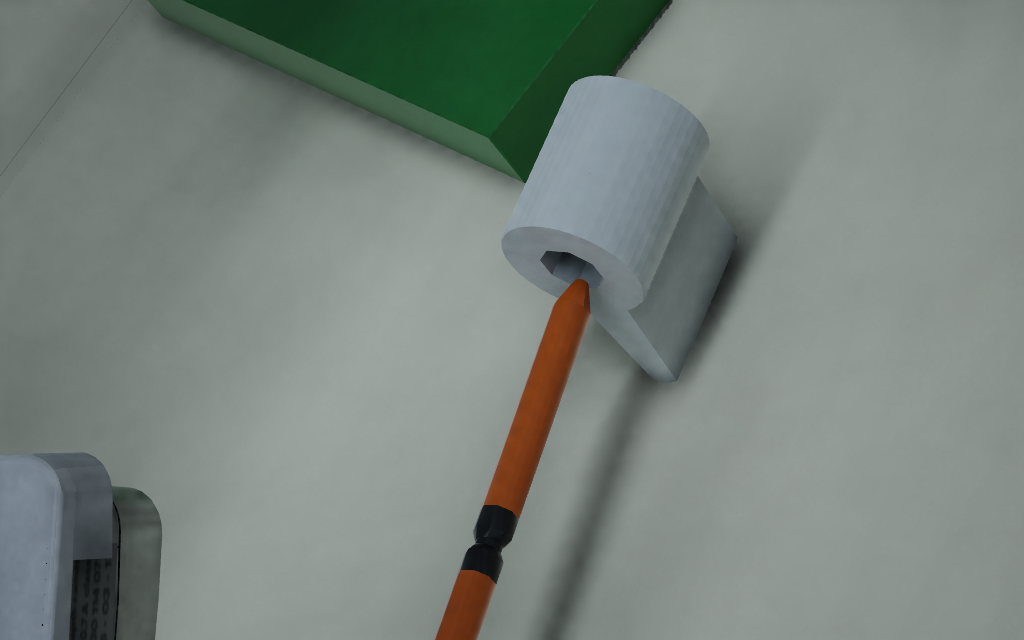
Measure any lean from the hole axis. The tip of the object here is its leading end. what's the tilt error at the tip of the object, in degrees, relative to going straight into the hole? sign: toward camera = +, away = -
-4.9°
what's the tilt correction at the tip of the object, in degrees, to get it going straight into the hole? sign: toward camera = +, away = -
+4.9°
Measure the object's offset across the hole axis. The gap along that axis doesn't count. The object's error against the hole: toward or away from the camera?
Away
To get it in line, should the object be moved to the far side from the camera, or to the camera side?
To the camera side, 2.6 mm.
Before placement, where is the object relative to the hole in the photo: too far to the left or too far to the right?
It's too far to the right.
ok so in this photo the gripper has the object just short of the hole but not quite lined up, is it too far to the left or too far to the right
too far to the right
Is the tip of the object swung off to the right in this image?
No.
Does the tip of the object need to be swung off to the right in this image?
Yes.
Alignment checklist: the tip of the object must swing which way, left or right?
right
